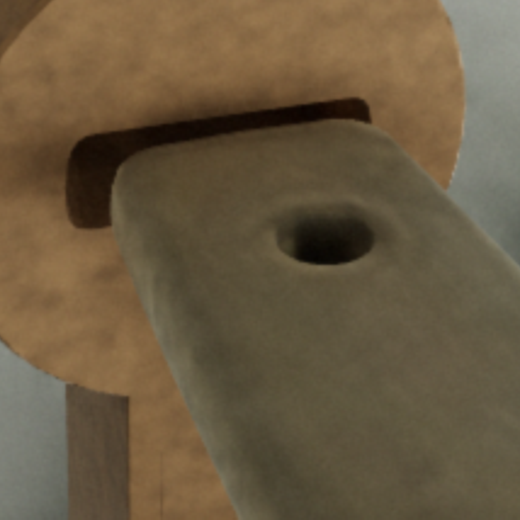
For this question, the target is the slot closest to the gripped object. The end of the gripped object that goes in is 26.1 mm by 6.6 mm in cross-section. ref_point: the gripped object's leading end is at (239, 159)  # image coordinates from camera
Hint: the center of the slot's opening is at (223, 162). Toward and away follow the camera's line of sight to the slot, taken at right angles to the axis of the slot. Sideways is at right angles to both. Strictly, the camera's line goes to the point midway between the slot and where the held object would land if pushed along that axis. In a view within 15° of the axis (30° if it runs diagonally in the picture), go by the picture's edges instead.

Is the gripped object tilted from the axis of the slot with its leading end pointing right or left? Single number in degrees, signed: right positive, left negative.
-4.6
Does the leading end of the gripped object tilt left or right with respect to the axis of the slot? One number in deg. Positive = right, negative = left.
-4.6
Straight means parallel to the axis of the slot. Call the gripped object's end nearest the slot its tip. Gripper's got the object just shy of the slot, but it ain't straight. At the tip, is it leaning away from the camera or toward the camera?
Away
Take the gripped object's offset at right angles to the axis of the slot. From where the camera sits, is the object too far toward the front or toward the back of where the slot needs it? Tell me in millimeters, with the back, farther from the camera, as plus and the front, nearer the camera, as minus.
-2.4 mm
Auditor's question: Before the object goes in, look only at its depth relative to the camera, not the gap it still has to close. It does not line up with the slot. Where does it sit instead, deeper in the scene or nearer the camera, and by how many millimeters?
Nearer the camera, 2.4 mm
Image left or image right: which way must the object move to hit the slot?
Image left
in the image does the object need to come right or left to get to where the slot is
left
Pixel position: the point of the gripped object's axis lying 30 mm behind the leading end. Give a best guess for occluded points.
(378, 355)
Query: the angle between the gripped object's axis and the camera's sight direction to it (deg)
31.6°
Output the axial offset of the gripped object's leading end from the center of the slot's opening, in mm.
3.7 mm
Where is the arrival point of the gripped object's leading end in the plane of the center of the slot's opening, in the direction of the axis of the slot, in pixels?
(227, 135)
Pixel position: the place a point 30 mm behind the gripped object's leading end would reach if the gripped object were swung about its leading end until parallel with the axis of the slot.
(368, 418)
